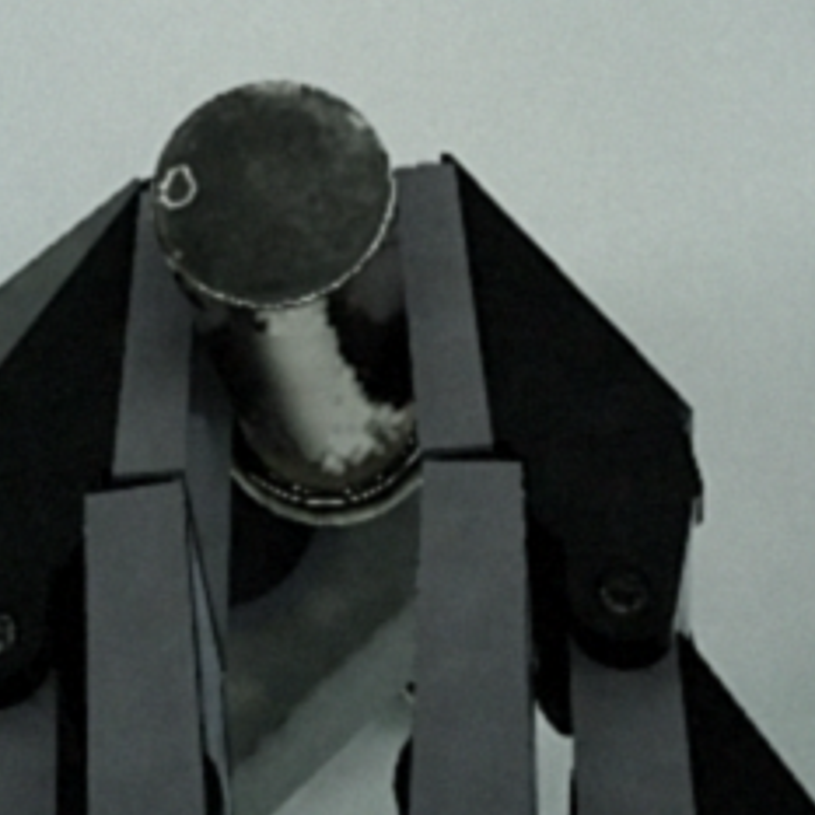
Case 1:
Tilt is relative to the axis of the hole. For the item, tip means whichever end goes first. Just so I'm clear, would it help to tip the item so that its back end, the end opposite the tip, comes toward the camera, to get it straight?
No
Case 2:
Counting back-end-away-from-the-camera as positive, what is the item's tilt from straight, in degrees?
-4.1 degrees
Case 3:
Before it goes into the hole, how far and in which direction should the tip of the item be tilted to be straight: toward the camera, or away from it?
4.1° toward the camera
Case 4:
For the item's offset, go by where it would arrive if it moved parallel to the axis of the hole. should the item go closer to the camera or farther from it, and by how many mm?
farther from the camera, 6 mm
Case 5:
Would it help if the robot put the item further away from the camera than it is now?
Yes
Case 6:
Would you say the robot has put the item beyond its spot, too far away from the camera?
No
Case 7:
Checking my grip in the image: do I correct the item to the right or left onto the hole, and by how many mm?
Left, 17 mm
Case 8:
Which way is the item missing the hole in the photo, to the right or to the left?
It's missing it to the right.
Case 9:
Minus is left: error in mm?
17 mm
